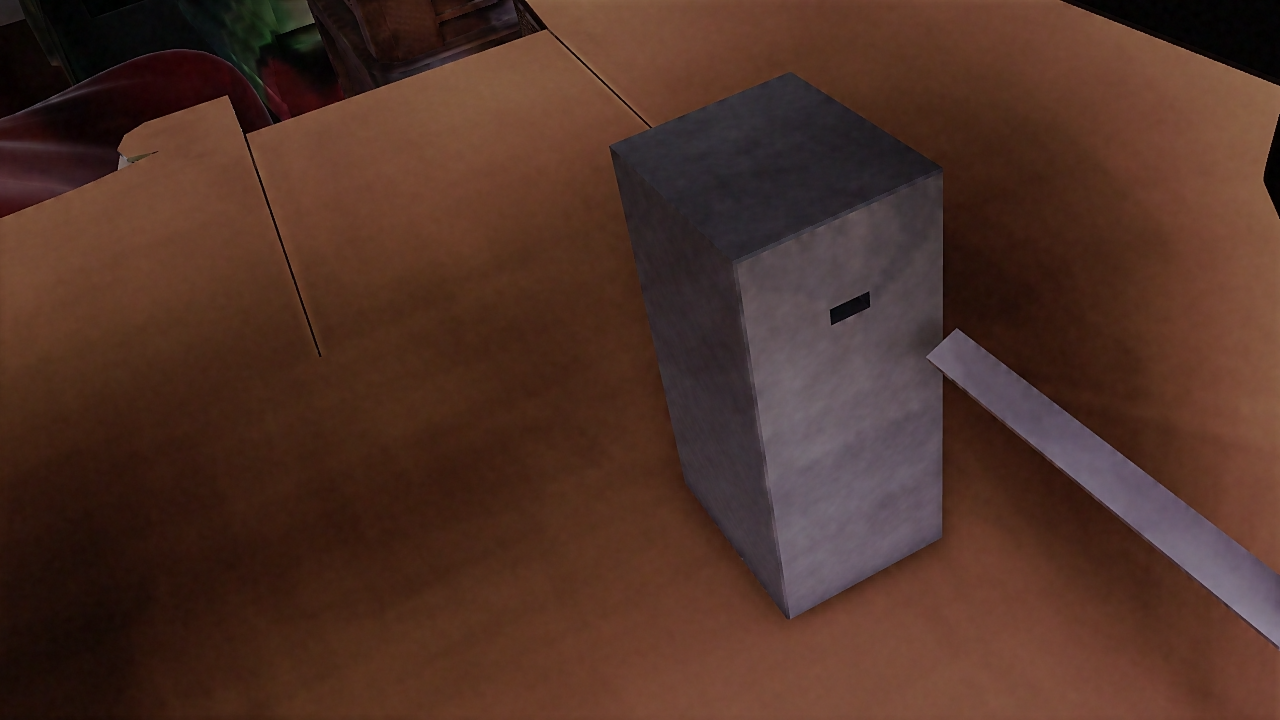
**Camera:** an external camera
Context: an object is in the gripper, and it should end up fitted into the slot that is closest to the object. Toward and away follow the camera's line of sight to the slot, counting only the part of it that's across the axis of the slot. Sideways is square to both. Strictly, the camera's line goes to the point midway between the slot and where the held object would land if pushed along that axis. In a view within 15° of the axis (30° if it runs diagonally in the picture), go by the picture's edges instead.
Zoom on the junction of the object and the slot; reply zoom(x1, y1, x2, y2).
zoom(740, 130, 1100, 490)
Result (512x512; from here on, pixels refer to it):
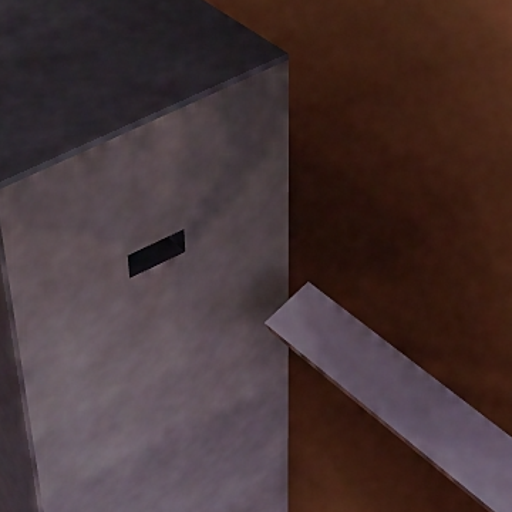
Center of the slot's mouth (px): [156, 253]
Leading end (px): [289, 307]
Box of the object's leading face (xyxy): [264, 281, 314, 332]
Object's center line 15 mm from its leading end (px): [394, 390]
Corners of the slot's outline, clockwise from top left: [127, 255], [184, 229], [185, 251], [129, 278]
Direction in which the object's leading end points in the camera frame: [-0.46, -0.53, 0.71]
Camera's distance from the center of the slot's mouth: 16.9 cm
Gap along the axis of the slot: 16 mm
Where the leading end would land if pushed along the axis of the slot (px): [198, 232]
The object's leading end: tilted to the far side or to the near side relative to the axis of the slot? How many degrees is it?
2° to the near side
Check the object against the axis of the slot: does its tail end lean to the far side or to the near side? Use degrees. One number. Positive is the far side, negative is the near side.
2
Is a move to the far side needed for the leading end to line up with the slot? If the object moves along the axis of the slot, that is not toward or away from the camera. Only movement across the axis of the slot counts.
No
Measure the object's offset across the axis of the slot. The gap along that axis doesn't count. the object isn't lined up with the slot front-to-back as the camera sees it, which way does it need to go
forward, toward the camera
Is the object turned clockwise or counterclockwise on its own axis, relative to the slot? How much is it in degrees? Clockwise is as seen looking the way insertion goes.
25° counterclockwise
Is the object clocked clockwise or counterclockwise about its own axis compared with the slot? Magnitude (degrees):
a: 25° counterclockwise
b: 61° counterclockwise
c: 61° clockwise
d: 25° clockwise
a
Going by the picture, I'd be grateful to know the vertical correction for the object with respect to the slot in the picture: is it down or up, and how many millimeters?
Down, 5 mm
